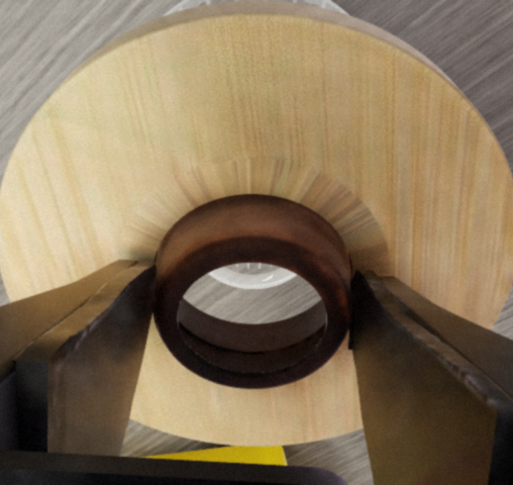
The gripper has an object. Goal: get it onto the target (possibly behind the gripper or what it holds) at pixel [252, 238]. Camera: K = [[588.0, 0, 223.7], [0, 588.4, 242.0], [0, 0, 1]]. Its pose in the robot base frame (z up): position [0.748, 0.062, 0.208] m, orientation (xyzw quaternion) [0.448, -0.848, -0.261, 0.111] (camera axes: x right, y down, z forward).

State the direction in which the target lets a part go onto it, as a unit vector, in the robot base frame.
[0.00, 0.00, -1.00]

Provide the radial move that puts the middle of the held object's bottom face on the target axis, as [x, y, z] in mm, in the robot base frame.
[2.4, -1.7, 0.0]

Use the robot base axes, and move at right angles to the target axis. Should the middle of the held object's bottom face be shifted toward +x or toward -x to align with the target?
+x

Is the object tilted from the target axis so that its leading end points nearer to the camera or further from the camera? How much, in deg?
0 degrees

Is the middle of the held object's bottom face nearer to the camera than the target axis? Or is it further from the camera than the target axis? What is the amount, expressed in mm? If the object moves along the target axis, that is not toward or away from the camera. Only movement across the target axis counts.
3 mm further

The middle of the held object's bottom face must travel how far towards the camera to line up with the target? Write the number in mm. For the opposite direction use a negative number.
3

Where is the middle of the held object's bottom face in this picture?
(252, 252)

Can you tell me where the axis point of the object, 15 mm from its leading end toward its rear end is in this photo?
(251, 288)

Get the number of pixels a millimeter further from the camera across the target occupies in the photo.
3.3

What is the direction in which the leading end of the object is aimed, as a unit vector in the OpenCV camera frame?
[0.04, -0.55, 0.84]

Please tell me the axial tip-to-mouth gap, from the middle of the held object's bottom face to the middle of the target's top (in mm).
2

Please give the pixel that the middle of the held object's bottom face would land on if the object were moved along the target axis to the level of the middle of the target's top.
(252, 248)
